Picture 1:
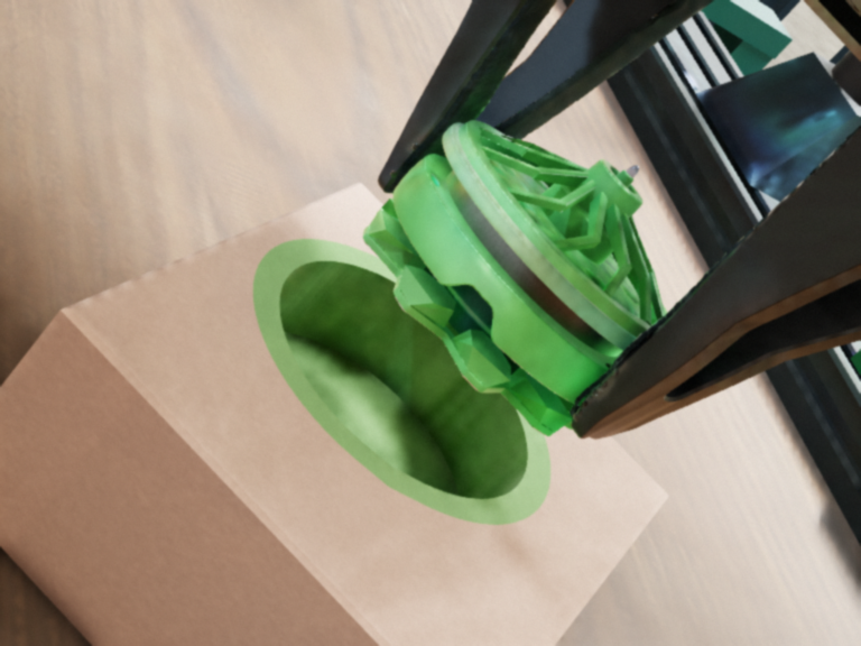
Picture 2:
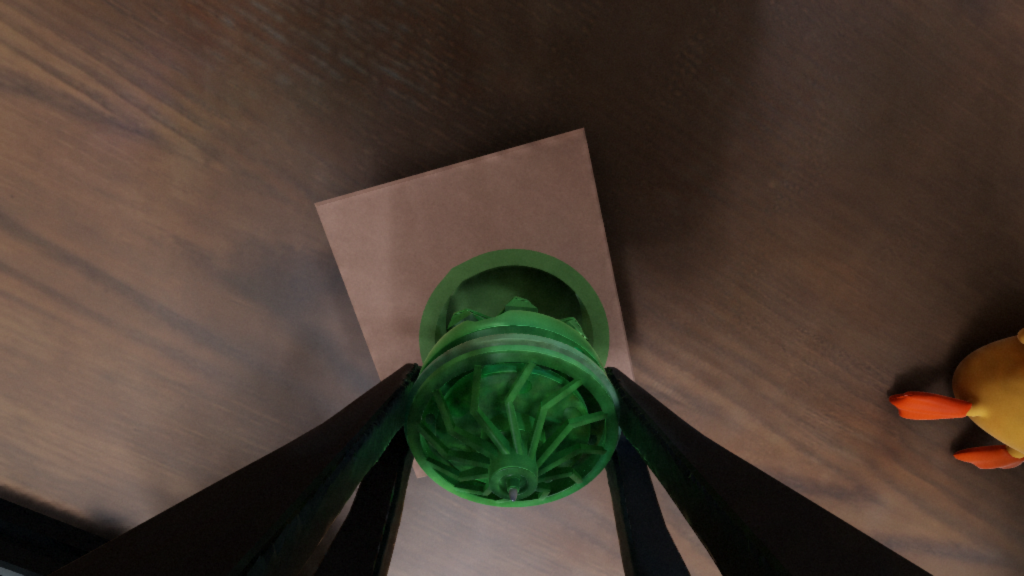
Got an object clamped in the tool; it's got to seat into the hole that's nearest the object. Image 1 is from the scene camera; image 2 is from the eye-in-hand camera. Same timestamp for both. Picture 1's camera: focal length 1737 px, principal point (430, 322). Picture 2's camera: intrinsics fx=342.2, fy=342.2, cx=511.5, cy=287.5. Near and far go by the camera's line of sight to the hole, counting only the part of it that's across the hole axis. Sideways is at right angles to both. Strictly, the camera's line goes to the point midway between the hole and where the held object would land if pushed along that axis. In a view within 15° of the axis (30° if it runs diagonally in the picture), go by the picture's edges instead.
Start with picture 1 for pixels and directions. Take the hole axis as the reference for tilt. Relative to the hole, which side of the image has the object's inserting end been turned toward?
Left
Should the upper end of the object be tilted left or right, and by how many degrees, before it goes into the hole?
Left, 3 degrees
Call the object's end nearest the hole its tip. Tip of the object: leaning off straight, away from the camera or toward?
Toward
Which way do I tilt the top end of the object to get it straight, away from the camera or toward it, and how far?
Toward the camera, 11 degrees
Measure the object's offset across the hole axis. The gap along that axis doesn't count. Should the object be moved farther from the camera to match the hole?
No
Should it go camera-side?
Yes.
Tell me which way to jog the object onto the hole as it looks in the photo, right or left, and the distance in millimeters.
Left, 2 millimeters
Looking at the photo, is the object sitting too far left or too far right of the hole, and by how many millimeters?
Too far right, 2 mm
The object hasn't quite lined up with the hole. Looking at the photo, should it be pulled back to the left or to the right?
It should be pulled back to the left.
